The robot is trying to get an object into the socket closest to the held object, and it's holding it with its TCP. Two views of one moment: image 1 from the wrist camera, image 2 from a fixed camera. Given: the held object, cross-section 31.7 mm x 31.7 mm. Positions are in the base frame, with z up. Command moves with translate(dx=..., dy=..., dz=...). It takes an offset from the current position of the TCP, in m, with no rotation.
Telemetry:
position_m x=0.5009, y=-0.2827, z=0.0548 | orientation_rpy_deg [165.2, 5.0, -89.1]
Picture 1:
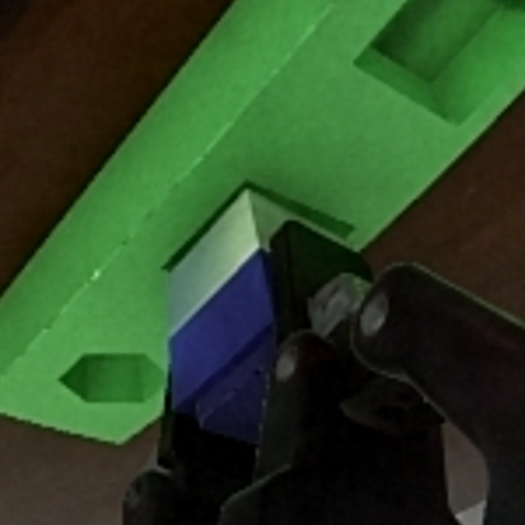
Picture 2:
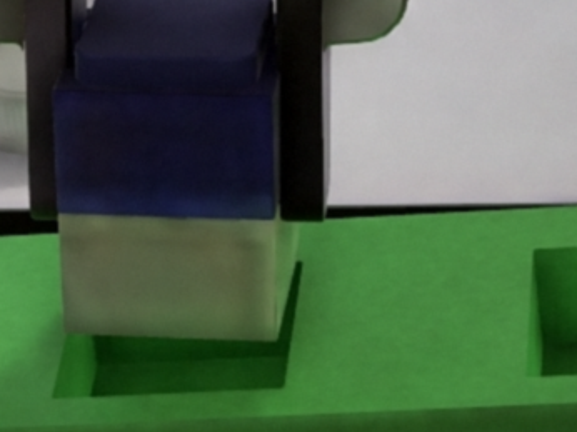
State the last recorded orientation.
[165.2, 5.0, -89.1]

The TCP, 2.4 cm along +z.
translate(dx=0.0000, dy=0.0000, dz=0.0240)
